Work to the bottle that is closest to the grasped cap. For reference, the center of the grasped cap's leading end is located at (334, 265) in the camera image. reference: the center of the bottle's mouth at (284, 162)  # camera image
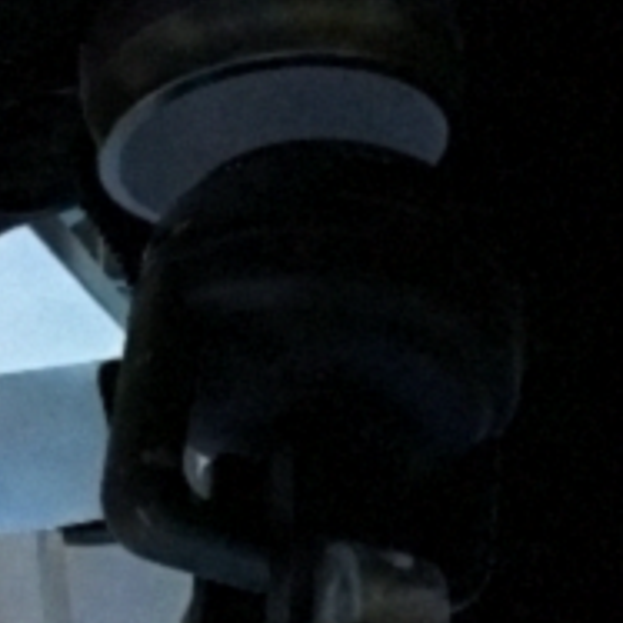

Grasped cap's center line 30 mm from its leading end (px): (321, 386)
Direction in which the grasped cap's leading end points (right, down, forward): [0.10, -0.83, 0.55]
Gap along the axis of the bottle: 22 mm
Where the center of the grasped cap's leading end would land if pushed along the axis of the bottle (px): (320, 172)
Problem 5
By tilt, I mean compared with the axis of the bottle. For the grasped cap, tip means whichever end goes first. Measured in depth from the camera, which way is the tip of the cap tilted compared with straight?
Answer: Away from the camera
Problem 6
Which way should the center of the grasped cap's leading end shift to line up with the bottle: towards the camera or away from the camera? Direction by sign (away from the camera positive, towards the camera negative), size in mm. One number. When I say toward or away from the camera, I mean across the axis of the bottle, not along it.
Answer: -7
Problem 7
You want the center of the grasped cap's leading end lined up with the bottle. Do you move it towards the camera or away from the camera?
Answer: Towards
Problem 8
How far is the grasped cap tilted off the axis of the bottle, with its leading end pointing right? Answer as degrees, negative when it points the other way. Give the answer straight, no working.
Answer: 11
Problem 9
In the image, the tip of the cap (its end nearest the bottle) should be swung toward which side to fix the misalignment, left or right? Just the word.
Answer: left
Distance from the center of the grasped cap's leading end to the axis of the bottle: 11 mm
